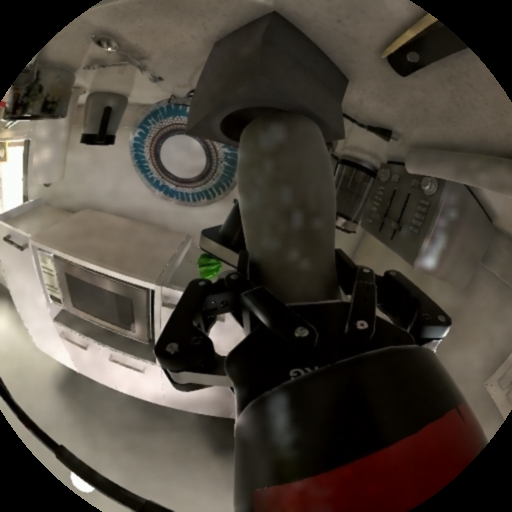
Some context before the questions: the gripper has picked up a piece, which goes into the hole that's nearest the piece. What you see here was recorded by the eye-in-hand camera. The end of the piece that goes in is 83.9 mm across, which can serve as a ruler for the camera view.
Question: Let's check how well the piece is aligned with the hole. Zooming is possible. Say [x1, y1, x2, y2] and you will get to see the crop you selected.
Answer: [160, 30, 460, 330]
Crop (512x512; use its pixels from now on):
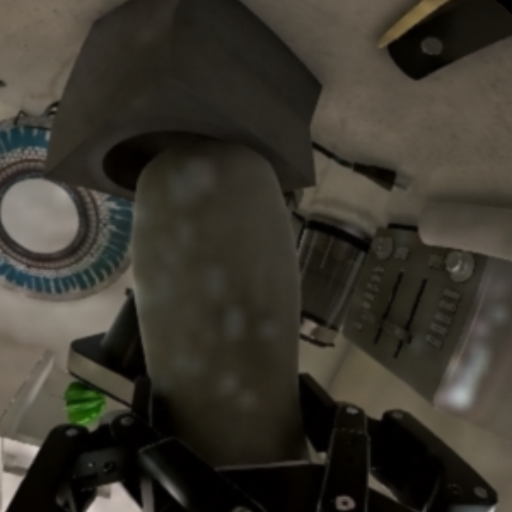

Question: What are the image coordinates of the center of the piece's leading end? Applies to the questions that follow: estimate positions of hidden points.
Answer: (206, 186)

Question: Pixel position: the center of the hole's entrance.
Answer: (175, 170)

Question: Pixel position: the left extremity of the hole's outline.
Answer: (103, 171)

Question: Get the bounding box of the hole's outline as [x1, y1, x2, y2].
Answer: [102, 130, 248, 198]

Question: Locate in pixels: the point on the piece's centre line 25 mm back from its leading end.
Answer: (210, 220)

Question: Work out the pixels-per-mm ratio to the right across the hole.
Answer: 1.7

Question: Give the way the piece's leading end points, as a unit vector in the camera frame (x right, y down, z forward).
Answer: [-0.03, -0.99, 0.13]

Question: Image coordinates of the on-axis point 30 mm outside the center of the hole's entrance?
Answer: (174, 215)

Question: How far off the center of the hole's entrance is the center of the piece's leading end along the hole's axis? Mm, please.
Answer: 11 mm

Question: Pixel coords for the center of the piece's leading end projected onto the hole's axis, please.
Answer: (175, 185)

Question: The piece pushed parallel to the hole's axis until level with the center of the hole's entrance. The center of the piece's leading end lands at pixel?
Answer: (206, 170)

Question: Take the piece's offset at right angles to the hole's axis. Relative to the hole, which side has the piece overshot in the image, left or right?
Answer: Right

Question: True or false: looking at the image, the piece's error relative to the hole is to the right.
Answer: True

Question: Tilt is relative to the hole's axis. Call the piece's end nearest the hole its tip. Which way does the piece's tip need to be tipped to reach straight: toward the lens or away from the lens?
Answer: Toward the lens, by 14°.
